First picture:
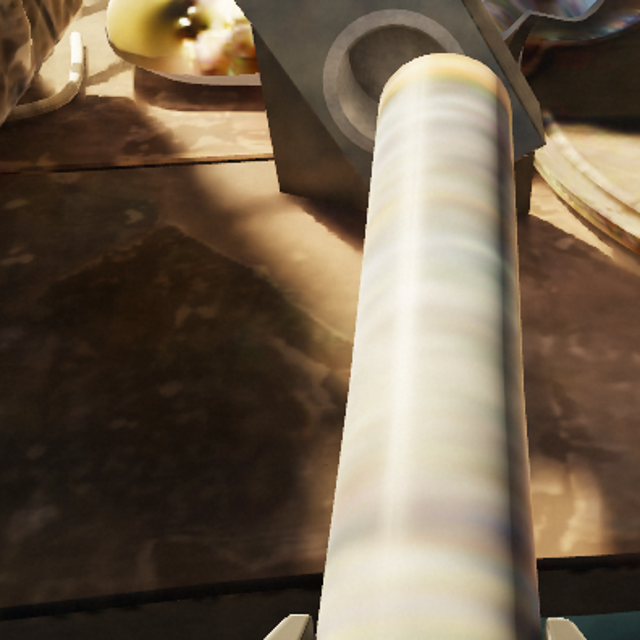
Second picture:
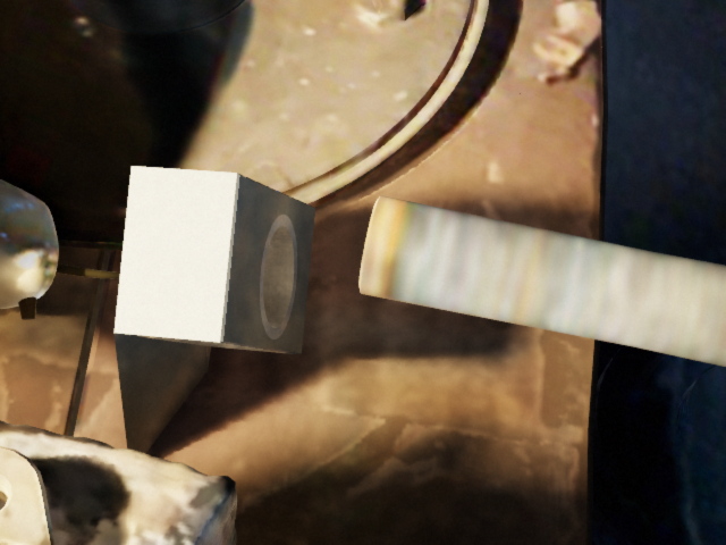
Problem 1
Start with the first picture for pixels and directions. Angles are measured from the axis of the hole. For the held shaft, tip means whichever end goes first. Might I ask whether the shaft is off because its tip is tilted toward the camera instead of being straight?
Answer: Yes
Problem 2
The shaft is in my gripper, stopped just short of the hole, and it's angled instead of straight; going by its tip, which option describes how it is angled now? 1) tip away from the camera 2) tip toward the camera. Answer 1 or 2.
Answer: 2
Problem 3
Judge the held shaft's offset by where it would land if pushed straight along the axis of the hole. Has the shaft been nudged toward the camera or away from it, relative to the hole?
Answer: Toward it
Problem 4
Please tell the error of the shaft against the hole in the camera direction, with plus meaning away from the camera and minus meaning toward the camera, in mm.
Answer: -4 mm
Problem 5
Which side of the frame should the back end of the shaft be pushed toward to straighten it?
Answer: Left
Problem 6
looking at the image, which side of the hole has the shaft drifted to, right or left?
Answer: right
